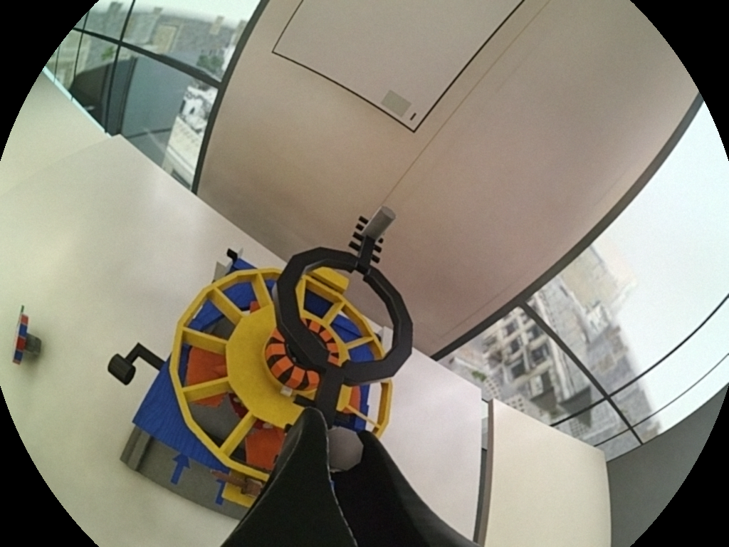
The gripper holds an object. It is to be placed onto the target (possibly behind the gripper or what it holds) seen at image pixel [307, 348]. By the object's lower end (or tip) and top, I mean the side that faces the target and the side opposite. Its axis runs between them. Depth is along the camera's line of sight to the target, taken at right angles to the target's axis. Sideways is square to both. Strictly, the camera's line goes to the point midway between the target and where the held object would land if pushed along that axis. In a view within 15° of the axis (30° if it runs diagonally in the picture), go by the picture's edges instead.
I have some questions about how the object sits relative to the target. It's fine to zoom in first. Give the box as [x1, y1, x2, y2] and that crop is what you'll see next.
[170, 107, 610, 547]
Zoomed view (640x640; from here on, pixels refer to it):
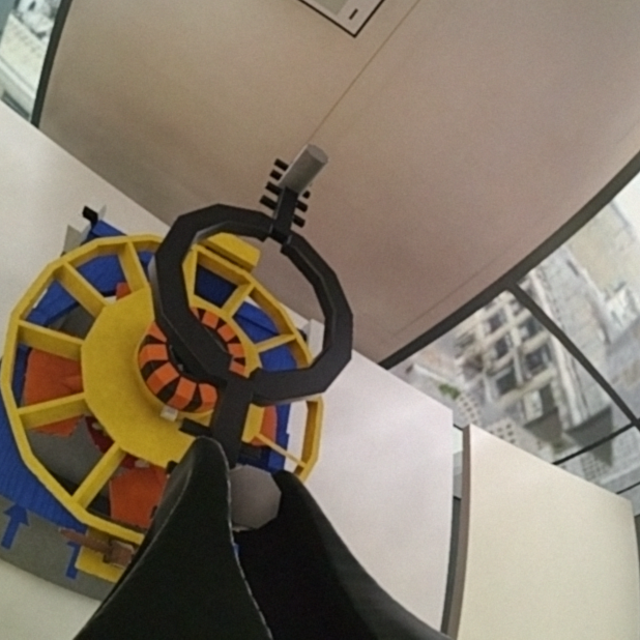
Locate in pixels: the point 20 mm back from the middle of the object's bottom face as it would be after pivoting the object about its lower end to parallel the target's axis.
(282, 271)
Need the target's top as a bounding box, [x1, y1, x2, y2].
[148, 305, 246, 402]
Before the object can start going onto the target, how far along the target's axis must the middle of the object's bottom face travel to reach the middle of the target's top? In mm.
78.9 mm
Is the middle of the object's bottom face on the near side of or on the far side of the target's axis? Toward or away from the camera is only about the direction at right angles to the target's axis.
Near side
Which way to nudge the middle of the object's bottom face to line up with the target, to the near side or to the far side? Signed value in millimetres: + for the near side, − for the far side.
-16.0
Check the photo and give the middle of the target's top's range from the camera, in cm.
22.4 cm
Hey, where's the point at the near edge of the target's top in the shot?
(166, 386)
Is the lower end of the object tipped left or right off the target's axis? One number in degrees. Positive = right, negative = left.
0
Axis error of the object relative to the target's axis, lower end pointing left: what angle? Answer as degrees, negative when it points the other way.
0
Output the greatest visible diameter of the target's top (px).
107
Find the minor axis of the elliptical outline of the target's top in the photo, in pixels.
88
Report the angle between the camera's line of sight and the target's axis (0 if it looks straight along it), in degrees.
33
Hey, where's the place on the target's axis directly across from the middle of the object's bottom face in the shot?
(267, 275)
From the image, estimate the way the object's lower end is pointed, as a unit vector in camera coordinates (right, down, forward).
[-0.53, 0.61, 0.59]
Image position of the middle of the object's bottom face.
(256, 300)
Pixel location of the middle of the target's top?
(199, 351)
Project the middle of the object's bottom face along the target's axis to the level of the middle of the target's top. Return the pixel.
(187, 373)
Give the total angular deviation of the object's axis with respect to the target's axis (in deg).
0
